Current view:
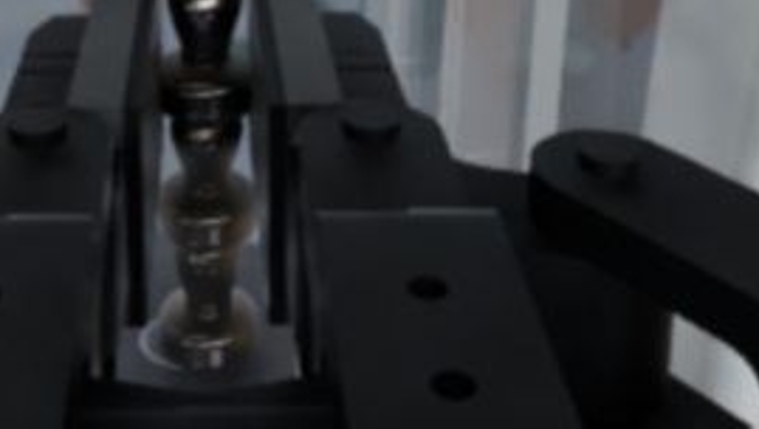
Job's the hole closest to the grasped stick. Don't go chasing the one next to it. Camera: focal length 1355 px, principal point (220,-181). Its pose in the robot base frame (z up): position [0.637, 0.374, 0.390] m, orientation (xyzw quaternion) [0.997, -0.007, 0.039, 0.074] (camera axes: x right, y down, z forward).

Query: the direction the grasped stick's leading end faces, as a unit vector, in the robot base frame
[0.01, -1.00, -0.10]

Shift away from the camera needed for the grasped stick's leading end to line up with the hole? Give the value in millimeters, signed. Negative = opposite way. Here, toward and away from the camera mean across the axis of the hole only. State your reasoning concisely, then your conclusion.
Leading end at (209,347), hole at (196,338)
Gap along the axis ≈ 1.8 mm
Pushed straight in, it lands at (209,361)
Its miss has a component of 23.0 px toward the camera
Scale that way ≈ 4.38 px/mm
Offset = 23.0 / 4.38 = 5.3 mm
Final answer: 5.3

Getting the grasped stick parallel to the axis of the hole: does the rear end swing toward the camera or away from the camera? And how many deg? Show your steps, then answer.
If it were straight, the grasped stick would be seen about 60° from end-on
It's seen about 55° from end-on
Its rear end leans 60 - 55 = 5° toward the camera, so its leading end points away from the camera
Final answer: 5° away

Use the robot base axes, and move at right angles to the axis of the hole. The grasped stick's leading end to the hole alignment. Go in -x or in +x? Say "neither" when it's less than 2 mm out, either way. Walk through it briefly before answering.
Move right ≈ -1.5 mm, along [1.00, 0.00, 0.06]
Move away from the camera ≈ 5.2 mm, along [0.06, 0.00, -1.00]
x: -1.5 × 1.0 + 5.2 × 0.06 = -1.2 mm
Final answer: neither

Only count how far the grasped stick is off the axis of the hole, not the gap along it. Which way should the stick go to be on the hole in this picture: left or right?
left

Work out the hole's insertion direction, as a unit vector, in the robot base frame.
[0.00, -1.00, 0.00]
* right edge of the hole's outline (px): (247,337)
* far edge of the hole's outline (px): (196,312)
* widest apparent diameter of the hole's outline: 102 px
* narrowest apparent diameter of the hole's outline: 54 px
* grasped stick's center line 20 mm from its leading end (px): (207,196)
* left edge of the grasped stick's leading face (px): (159,348)
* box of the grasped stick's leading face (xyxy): [159, 317, 258, 379]
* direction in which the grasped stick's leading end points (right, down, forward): [0.01, 0.97, 0.24]
